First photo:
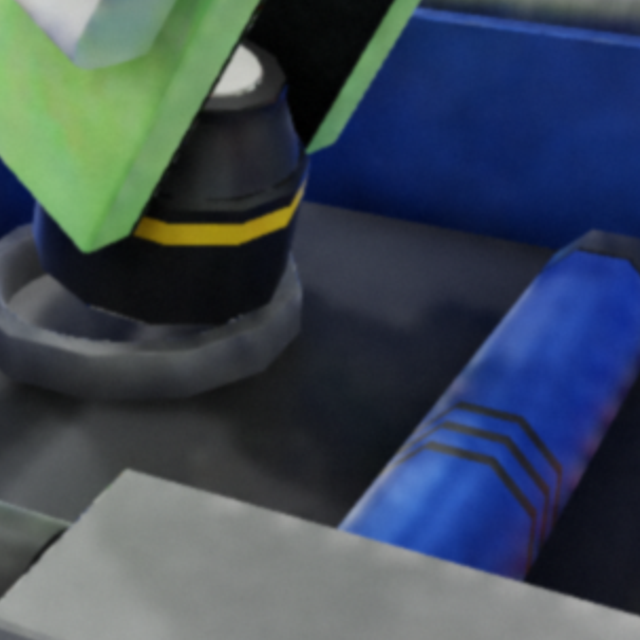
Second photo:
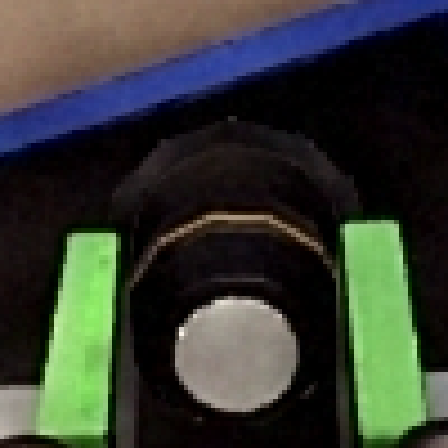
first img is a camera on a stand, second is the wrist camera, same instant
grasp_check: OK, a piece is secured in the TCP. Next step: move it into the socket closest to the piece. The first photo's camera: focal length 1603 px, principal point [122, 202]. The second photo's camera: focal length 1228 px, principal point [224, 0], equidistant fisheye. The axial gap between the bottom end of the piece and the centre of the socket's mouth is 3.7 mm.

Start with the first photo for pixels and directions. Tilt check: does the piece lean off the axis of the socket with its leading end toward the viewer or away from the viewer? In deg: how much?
away, 8°
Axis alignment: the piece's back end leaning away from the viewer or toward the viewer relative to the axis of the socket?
toward
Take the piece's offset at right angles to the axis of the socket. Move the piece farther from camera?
Yes
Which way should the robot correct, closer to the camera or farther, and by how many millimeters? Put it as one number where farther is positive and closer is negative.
+3 mm
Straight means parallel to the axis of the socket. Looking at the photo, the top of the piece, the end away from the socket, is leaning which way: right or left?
right
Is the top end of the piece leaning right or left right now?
Right
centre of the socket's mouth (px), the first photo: [132, 273]
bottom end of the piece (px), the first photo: [158, 255]
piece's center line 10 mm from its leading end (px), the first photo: [171, 180]
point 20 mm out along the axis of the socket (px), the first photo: [129, 111]
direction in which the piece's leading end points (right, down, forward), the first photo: [-0.13, 0.84, 0.53]
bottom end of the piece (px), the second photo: [236, 287]
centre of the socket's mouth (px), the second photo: [237, 254]
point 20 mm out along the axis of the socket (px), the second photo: [234, 272]
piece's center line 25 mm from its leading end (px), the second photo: [236, 357]
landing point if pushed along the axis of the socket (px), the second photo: [237, 284]
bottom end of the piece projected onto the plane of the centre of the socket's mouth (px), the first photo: [158, 284]
